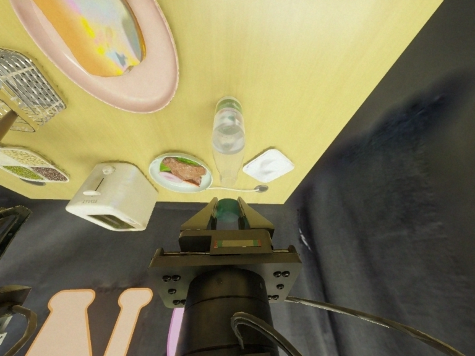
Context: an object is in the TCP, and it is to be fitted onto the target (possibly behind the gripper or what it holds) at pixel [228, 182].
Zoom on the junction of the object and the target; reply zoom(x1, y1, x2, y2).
zoom(180, 140, 280, 240)
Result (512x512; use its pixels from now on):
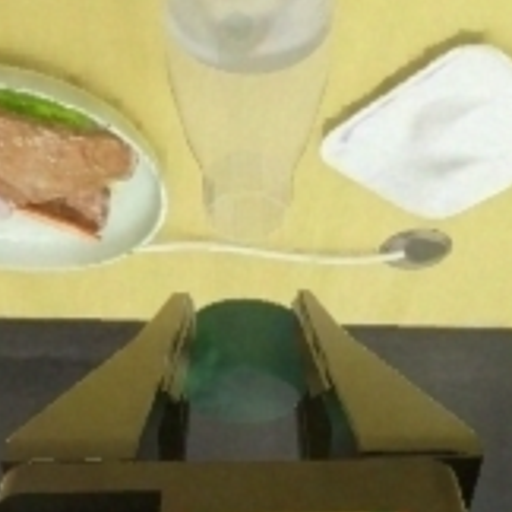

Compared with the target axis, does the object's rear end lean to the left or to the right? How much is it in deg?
Left, 0.8 degrees

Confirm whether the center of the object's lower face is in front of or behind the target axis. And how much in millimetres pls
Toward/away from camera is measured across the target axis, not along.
Behind, 5.4 mm

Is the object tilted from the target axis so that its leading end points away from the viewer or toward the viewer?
Away
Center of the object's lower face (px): (245, 331)
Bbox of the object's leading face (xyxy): [184, 297, 306, 361]
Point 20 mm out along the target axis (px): (246, 279)
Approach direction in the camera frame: [-0.03, -0.80, 0.60]
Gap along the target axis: 32.5 mm
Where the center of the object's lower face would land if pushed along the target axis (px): (246, 228)
